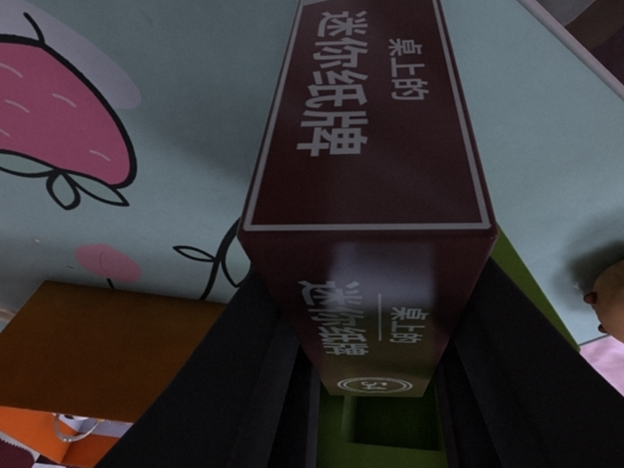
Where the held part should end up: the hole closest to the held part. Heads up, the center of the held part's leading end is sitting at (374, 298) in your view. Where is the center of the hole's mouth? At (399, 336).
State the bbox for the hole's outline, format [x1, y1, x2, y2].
[339, 258, 460, 453]

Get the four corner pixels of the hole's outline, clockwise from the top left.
(358, 258), (441, 261), (460, 453), (339, 441)

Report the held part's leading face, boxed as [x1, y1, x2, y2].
[328, 225, 423, 397]

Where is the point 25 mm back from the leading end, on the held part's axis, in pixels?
(372, 245)

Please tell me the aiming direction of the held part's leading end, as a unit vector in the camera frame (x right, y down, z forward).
[0.06, 0.62, 0.78]

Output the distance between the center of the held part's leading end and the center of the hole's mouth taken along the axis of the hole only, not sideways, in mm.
9

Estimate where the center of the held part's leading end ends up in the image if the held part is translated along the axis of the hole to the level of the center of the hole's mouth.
(375, 318)

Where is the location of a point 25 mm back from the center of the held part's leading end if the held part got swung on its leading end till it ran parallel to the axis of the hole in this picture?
(372, 227)

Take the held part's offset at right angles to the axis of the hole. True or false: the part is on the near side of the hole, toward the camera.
False

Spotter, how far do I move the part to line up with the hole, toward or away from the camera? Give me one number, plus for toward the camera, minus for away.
+4 mm

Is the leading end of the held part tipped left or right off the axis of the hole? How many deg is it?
0.5° left

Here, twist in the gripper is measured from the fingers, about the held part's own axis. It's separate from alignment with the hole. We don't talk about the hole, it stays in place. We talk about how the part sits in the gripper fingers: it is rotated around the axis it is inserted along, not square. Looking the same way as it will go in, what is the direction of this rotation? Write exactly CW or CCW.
CW

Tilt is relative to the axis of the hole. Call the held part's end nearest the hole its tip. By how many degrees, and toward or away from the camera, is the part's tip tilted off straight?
9.2 degrees, away from the camera.

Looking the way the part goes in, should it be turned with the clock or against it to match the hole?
With it
